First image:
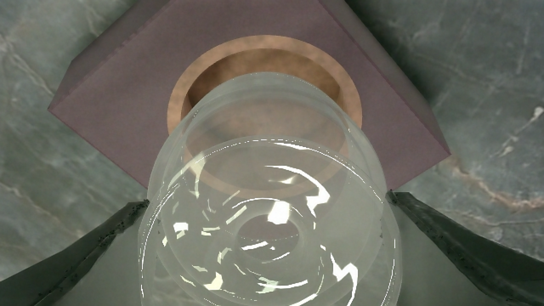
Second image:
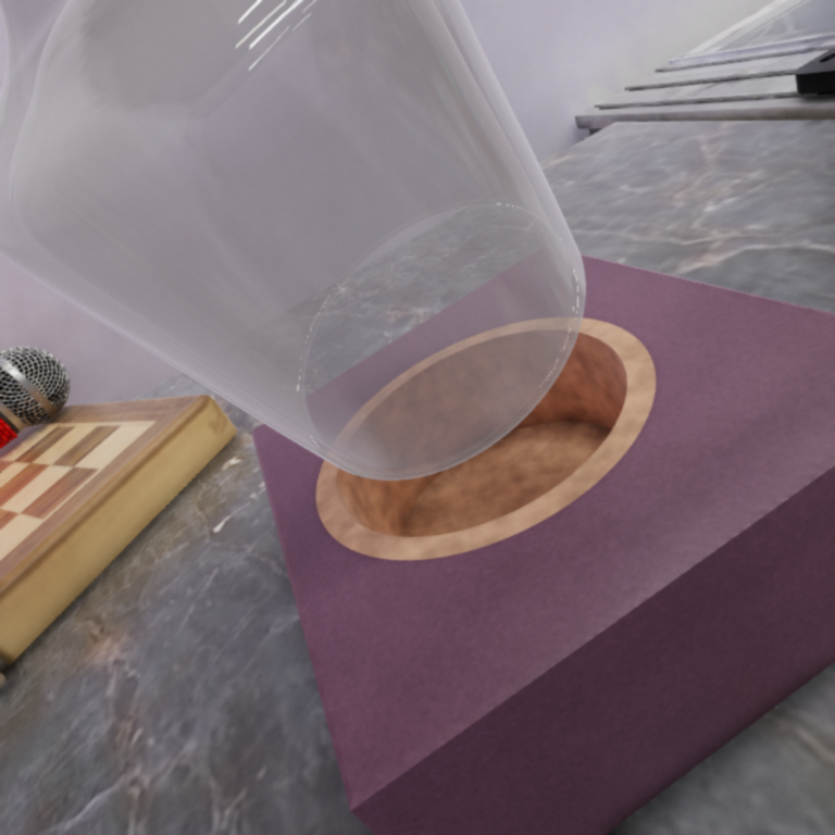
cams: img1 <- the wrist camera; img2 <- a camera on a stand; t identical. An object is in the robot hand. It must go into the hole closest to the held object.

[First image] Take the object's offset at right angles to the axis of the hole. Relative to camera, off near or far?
Far

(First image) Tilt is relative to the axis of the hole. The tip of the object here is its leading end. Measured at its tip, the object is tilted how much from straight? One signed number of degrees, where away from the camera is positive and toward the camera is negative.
+24°
